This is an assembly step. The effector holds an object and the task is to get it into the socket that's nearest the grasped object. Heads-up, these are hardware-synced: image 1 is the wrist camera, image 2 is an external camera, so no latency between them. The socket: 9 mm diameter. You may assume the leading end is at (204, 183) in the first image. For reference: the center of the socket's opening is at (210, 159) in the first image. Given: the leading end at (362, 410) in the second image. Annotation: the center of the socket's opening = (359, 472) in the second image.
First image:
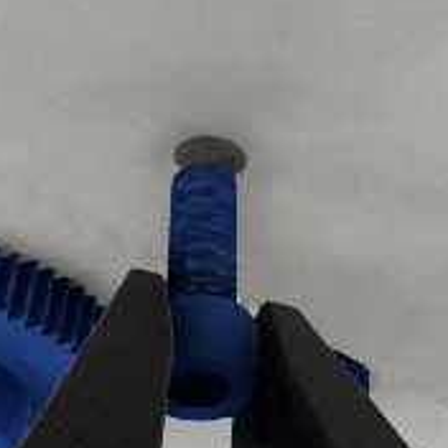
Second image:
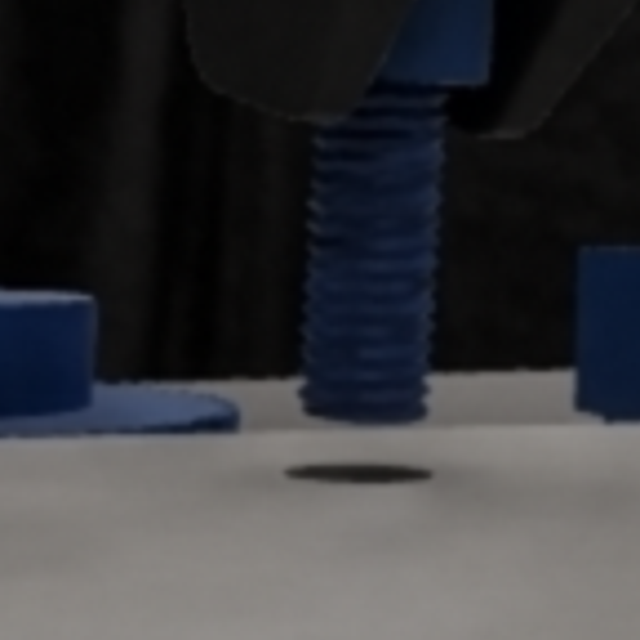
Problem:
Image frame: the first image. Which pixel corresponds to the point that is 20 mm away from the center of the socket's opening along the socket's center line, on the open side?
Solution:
(195, 302)

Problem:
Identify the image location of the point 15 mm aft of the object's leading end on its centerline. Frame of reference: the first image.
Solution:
(201, 286)

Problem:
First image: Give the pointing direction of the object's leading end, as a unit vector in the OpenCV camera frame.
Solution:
[-0.02, -0.61, 0.79]

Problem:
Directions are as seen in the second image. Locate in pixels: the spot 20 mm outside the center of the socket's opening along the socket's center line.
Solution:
(369, 139)

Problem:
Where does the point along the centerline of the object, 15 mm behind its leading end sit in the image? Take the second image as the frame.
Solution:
(379, 163)

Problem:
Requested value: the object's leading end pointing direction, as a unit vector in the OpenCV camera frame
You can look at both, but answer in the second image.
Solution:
[-0.07, 1.00, -0.02]

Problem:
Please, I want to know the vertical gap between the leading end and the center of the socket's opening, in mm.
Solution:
3.6

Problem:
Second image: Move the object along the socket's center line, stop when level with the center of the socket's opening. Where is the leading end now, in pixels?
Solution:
(360, 471)

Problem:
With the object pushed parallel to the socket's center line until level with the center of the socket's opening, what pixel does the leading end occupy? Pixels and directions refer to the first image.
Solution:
(206, 159)

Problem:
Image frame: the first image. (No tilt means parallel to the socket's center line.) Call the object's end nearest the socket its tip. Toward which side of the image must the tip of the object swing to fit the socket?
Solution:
Right

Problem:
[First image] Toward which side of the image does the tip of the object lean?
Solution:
Left

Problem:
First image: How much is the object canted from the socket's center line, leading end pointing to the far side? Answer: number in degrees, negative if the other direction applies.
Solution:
+5

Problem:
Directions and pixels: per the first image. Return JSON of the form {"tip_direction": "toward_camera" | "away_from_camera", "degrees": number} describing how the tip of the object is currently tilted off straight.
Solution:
{"tip_direction": "away_from_camera", "degrees": 5}

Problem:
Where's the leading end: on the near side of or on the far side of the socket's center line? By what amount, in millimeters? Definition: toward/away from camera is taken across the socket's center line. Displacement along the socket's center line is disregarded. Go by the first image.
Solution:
0.2 mm to the far side

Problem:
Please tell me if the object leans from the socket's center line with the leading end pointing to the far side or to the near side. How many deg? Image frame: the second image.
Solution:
6 deg to the far side
